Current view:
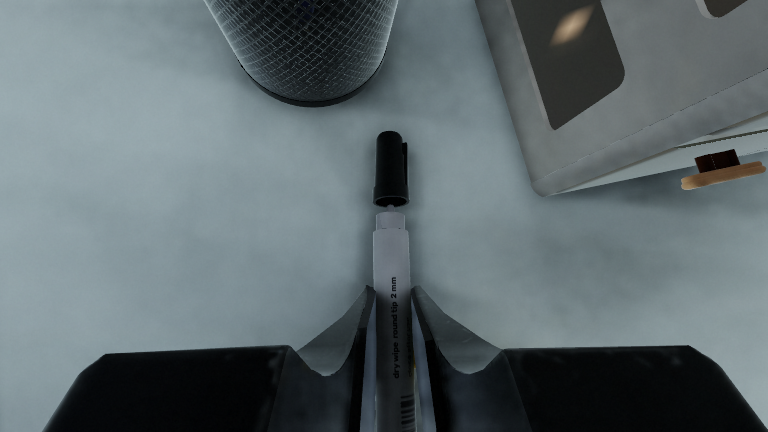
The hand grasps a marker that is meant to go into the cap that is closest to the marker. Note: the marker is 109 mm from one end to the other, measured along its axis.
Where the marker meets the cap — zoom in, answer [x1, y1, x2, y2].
[280, 150, 440, 310]
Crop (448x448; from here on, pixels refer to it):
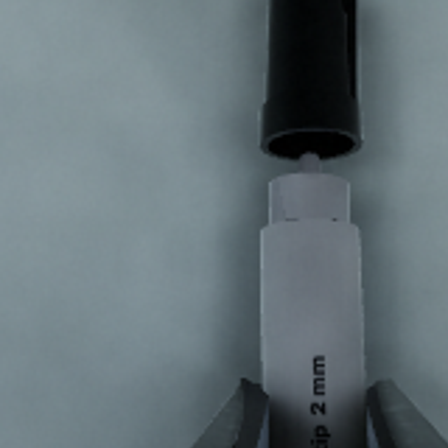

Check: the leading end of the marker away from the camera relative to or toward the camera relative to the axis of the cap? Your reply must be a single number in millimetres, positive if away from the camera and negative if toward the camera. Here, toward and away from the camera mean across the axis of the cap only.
1.6

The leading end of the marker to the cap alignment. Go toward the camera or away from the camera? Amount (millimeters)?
Toward, 1.6 mm
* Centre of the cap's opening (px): (311, 145)
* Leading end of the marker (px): (309, 153)
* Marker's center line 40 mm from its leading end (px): (316, 406)
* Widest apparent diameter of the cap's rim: 87 px
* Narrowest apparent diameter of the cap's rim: 29 px
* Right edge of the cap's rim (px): (355, 144)
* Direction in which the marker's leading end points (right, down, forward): [-0.02, -0.96, 0.29]

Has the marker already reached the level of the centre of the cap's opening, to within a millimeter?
Yes
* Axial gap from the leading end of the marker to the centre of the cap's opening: 0.7 mm
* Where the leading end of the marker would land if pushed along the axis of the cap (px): (309, 148)
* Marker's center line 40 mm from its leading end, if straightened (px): (316, 406)
